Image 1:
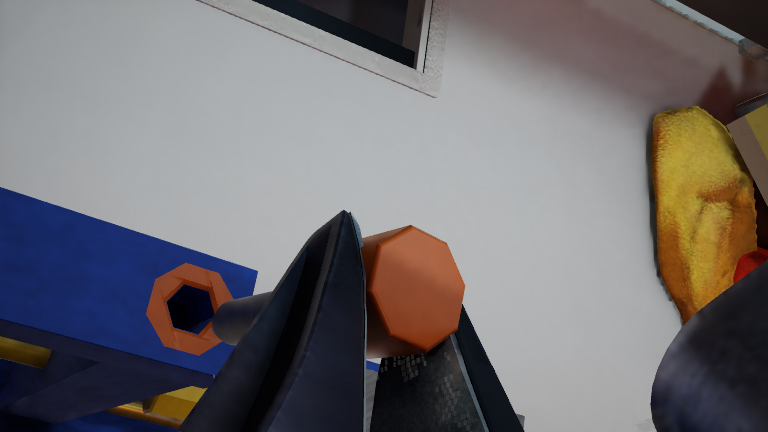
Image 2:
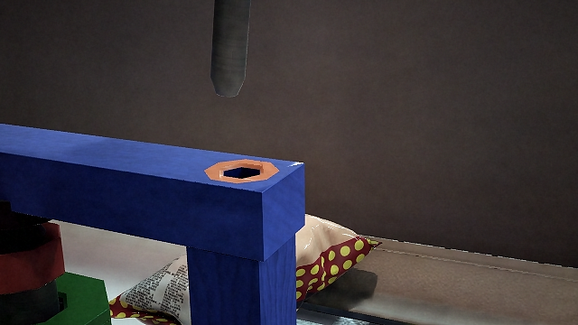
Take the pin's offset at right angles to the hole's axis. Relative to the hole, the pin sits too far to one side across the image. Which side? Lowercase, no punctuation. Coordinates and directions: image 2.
left
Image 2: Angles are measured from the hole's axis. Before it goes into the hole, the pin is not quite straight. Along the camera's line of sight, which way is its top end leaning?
Toward the camera
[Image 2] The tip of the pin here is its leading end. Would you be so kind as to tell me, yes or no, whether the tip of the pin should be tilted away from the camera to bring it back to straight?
No
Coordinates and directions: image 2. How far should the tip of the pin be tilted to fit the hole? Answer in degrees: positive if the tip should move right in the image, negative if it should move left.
+6°
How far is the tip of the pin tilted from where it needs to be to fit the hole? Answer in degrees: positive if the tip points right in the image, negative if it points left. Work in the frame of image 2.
-6°
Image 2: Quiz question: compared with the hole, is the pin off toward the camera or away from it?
Toward it
